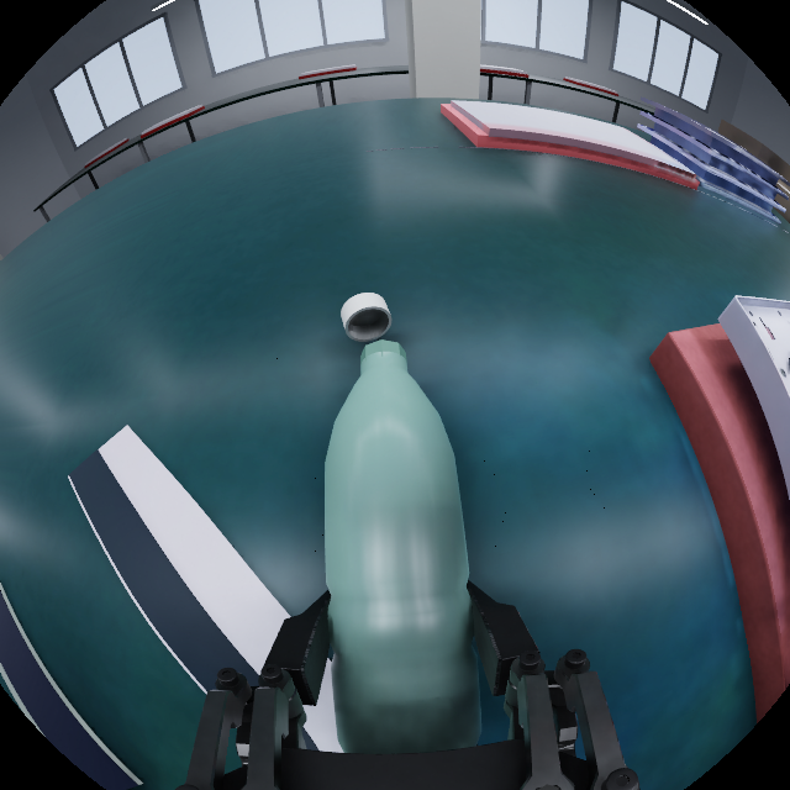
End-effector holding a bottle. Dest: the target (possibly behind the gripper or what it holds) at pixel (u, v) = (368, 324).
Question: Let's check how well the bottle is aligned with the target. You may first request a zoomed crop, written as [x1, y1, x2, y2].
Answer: [270, 250, 530, 510]
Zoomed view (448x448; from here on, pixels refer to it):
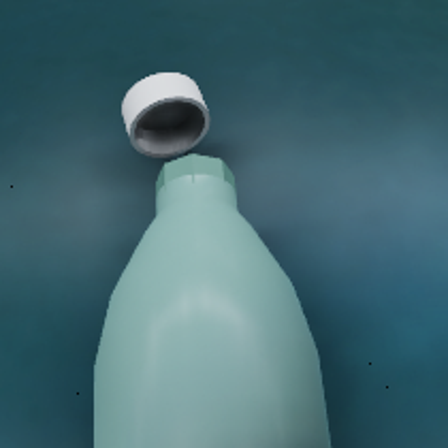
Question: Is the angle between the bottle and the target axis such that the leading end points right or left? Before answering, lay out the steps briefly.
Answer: Leading end at [195, 178]
50 mm back along its center line: [203, 322]
If it were straight, that would be at [243, 313]
The difference has a component of 40.9 px left
At about 3.61 px/mm, that's 40.9 / 3.61 = 11.3 mm
Its back end leans asin(11.3 / 50) = 13° that way, so its leading end points right
So: Right
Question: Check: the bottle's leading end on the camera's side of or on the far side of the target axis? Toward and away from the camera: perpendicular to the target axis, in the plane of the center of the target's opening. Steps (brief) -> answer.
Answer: Leading end at [195, 178], target at [170, 128]
Gap along the axis ≈ 31.6 mm
Pushed straight in, it lands at [171, 113]
Its miss has a component of 13.4 px towards the camera
Scale that way ≈ 1.93 px/mm
Offset = 13.4 / 1.93 = 6.9 mm
So: Camera's side
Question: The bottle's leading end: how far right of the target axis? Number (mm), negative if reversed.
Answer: 2.2
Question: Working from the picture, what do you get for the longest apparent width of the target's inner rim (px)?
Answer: 73
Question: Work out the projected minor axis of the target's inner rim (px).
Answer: 49
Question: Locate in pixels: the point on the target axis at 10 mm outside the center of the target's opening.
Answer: [176, 147]
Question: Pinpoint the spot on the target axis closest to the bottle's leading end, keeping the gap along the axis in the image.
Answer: [193, 193]
